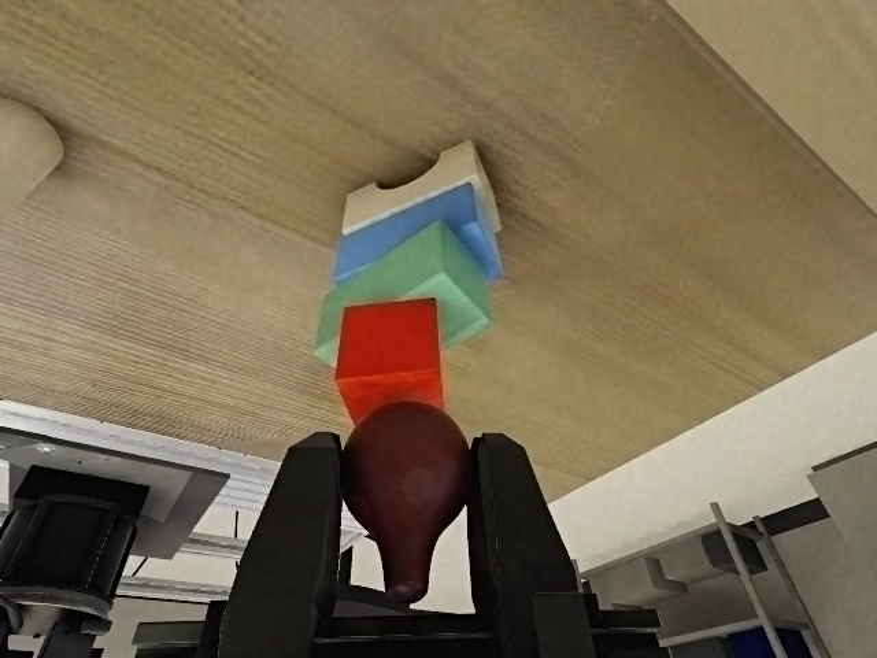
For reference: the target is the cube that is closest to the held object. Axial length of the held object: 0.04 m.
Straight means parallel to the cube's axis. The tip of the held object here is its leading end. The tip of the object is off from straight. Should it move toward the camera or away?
toward
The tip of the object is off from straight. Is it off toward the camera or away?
away
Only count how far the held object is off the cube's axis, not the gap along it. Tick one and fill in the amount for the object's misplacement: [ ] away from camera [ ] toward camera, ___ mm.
Toward camera, 6.8 mm
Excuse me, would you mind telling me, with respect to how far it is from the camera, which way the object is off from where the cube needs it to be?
Too near the camera
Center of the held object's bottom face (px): [406, 440]
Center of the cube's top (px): [395, 404]
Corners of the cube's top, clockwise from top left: [332, 380], [439, 369], [449, 425], [357, 434]
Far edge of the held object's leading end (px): [406, 475]
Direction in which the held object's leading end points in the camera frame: [-0.05, -0.58, 0.81]
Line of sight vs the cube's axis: 56 degrees
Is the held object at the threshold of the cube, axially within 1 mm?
No
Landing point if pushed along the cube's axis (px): [407, 391]
